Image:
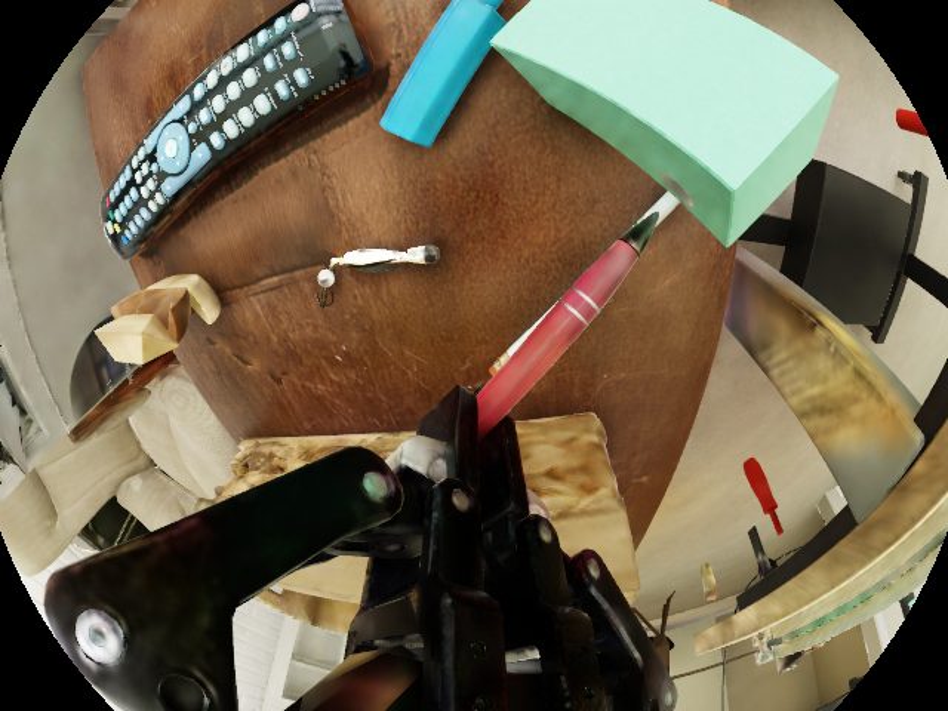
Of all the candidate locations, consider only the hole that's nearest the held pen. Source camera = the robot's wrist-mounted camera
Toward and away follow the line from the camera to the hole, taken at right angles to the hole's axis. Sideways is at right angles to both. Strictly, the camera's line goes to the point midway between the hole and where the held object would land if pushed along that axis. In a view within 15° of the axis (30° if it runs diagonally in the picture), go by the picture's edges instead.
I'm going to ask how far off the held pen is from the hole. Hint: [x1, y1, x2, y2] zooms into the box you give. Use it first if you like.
[540, 140, 700, 300]
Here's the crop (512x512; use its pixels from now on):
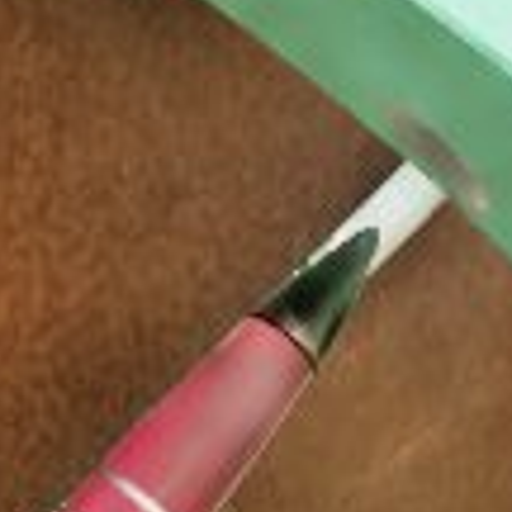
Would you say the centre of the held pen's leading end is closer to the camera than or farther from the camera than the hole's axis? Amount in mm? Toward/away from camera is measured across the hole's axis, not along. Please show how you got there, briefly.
Leading end at (379, 224), hole at (439, 158)
Gap along the axis ≈ 8.1 mm
Pushed straight in, it lands at (435, 169)
Its miss has a component of 10.5 px farther from the camera
Scale that way ≈ 2.27 px/mm
Offset = 10.5 / 2.27 = 4.6 mm
=> 4.6 mm farther
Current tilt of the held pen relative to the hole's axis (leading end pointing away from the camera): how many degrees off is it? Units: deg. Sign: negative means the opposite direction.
18
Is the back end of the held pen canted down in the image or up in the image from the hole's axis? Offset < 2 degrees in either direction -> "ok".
Down
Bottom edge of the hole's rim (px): (485, 208)
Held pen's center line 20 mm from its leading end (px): (259, 371)
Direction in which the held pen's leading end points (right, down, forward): [0.64, -0.74, -0.20]
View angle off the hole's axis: 76 degrees
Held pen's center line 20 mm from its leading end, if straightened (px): (237, 362)
